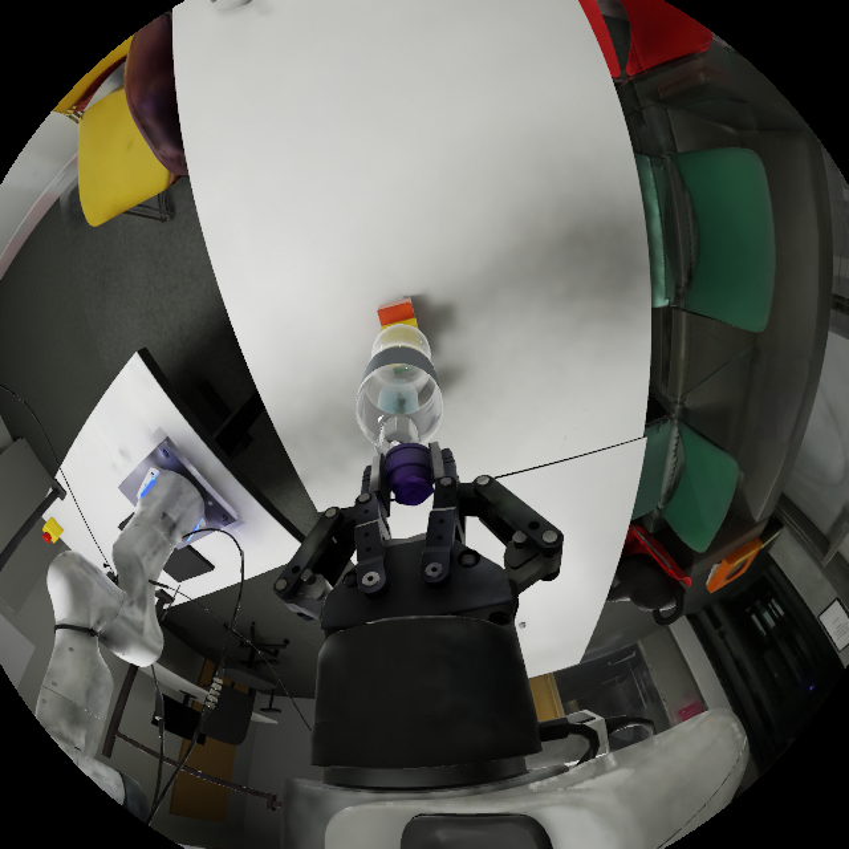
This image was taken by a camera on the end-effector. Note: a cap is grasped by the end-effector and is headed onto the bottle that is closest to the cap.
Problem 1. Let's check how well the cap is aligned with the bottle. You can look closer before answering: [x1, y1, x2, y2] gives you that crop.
[370, 380, 510, 520]
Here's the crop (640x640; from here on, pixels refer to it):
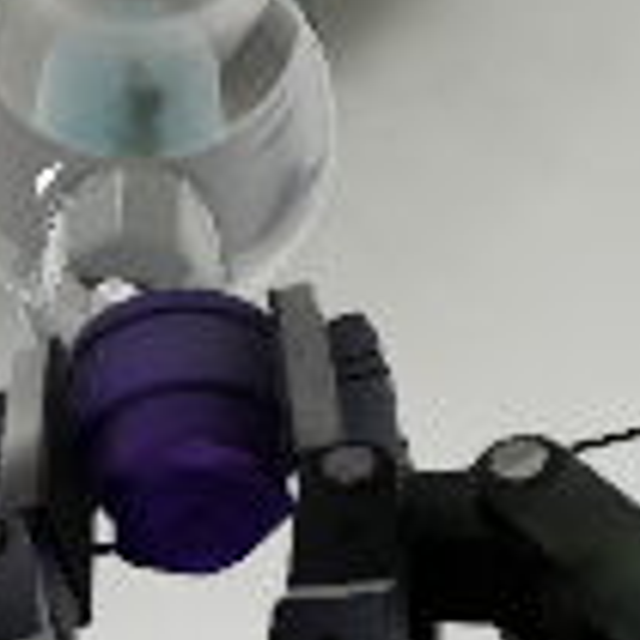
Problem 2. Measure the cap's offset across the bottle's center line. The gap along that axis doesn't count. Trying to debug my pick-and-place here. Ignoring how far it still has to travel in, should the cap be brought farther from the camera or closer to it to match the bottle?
Closer
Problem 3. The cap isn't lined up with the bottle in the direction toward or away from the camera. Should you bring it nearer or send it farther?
Nearer
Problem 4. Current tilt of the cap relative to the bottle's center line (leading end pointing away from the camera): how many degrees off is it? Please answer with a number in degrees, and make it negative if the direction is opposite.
-11
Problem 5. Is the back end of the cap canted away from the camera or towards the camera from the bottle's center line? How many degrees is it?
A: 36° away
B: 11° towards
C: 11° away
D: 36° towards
C
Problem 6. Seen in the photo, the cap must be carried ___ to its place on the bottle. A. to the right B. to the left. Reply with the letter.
B
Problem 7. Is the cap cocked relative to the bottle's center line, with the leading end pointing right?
no
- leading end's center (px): (179, 368)
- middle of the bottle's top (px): (130, 308)
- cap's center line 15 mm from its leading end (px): (186, 448)
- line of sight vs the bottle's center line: 33°
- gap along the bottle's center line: 1.31 cm
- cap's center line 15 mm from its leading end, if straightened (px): (181, 432)
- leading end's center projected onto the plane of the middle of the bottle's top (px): (177, 317)
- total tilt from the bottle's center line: 12°
